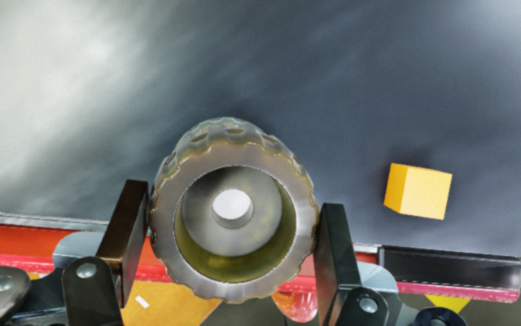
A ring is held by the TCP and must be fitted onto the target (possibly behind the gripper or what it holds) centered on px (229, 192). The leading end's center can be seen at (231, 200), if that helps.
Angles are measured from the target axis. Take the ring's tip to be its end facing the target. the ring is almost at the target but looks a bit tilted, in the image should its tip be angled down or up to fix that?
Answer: its tip should be angled down.
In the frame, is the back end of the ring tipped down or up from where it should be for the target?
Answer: down
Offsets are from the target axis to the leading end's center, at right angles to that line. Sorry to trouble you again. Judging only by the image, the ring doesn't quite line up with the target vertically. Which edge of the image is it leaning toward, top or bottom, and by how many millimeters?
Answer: Bottom, 2.4 mm
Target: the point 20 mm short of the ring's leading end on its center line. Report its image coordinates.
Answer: (233, 215)
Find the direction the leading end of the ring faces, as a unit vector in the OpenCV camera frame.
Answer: [-0.11, -0.19, 0.97]
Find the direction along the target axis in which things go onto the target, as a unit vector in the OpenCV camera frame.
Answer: [-0.12, -0.12, 0.99]
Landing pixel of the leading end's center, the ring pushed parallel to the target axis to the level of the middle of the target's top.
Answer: (230, 198)
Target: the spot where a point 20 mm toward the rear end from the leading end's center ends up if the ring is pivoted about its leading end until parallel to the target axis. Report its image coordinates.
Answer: (234, 210)
